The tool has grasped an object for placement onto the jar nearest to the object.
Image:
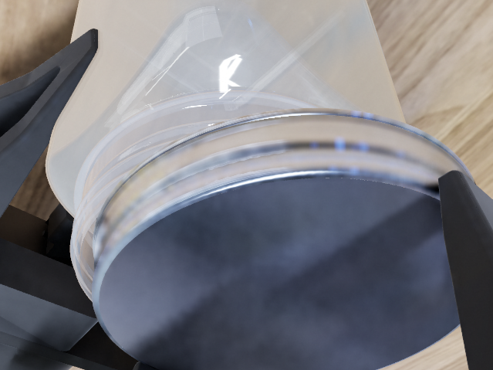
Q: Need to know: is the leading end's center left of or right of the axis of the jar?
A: right
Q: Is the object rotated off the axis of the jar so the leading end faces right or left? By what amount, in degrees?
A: 1° left
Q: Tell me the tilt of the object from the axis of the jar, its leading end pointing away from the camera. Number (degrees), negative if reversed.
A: -1
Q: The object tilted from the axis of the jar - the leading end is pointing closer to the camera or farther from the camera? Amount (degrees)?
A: 1° closer
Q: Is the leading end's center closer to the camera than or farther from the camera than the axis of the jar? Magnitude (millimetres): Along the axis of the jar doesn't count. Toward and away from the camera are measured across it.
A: 12.8 mm closer
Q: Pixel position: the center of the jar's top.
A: (230, 273)
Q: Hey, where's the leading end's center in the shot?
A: (282, 249)
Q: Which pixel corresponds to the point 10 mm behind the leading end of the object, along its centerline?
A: (287, 286)
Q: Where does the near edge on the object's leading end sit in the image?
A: (279, 107)
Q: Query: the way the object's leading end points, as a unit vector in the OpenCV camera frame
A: [-0.03, -0.78, 0.63]
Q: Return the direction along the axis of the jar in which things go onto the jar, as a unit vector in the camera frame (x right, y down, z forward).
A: [-0.01, -0.77, 0.64]
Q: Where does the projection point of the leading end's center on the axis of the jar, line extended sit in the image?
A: (231, 284)
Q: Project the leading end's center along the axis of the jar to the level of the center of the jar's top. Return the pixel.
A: (281, 237)
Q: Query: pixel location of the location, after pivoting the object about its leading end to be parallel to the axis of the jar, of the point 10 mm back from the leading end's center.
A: (286, 286)
